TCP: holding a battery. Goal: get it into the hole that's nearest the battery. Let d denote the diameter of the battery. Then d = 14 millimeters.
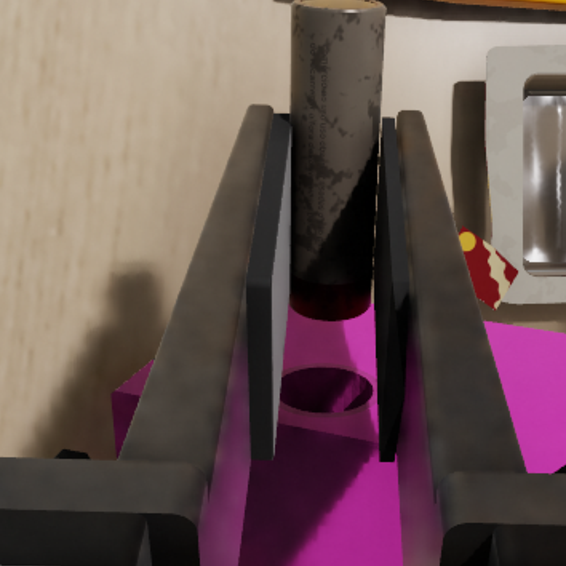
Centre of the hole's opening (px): (324, 389)
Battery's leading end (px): (329, 311)
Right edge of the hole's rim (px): (373, 389)
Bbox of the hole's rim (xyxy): [274, 367, 373, 413]
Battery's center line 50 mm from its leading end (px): (338, 3)
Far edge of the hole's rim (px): (324, 367)
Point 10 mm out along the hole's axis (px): (324, 337)
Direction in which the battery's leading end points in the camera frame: [-0.04, 0.89, 0.46]
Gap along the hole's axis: 14.0 mm
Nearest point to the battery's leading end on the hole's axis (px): (325, 315)
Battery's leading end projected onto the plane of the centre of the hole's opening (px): (327, 384)

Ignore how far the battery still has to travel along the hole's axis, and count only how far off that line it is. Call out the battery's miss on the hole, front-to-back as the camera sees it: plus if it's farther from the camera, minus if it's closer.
+2.0 mm

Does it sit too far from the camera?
Yes.

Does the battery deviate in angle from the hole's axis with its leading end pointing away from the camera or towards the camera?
Away
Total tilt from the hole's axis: 2°
